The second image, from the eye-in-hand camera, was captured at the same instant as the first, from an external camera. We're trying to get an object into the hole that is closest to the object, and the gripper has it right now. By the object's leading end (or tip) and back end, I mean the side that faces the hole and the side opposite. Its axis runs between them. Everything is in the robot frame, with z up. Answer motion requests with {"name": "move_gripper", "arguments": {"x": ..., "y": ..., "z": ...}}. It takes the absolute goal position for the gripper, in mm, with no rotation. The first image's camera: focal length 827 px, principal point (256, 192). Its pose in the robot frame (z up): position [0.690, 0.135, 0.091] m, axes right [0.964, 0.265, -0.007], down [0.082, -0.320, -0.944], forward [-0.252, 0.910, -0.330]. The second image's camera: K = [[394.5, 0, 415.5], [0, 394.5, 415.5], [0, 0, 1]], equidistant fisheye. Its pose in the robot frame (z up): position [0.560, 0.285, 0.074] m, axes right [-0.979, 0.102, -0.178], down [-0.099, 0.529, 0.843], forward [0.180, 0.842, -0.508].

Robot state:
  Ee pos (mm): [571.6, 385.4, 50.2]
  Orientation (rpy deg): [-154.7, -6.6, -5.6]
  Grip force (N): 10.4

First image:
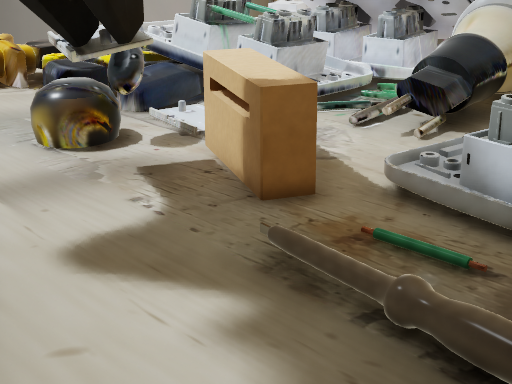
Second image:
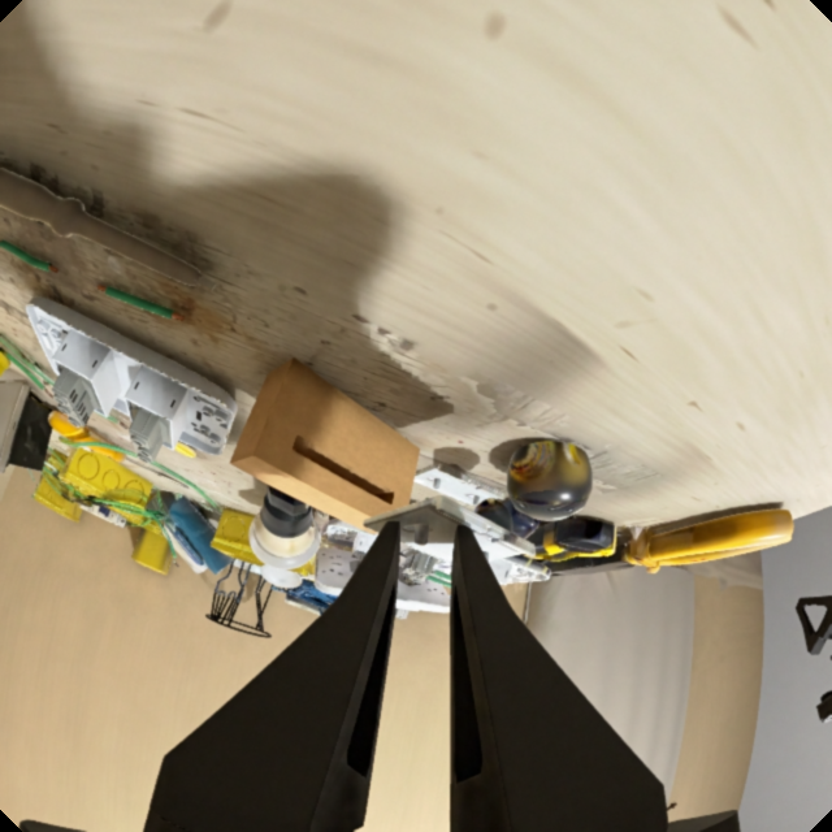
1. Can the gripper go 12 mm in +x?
{"name": "move_gripper", "arguments": {"x": 583.6, "y": 385.4, "z": 50.2}}
